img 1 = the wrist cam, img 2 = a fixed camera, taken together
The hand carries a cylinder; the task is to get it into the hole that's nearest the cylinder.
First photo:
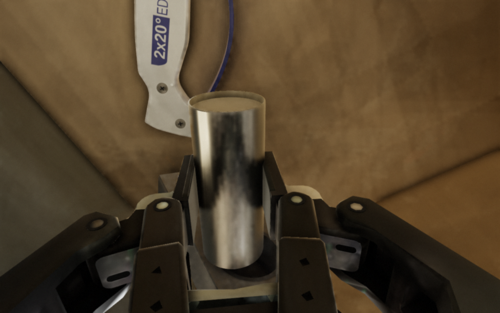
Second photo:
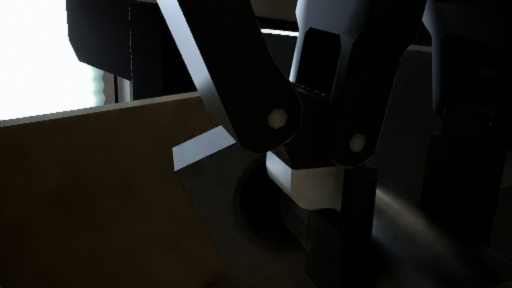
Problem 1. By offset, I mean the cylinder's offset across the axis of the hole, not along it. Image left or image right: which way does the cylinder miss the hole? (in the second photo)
Image right
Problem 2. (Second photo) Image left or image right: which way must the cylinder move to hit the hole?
Image left
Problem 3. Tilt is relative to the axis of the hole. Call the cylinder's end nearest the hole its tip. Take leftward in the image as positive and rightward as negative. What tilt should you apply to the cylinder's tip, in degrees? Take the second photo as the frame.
-9°
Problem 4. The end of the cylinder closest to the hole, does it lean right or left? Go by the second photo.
It leans left.
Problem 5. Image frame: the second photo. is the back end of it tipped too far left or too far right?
right
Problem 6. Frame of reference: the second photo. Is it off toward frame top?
Yes
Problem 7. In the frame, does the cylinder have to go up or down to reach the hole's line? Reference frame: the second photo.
It has to go down in the frame.
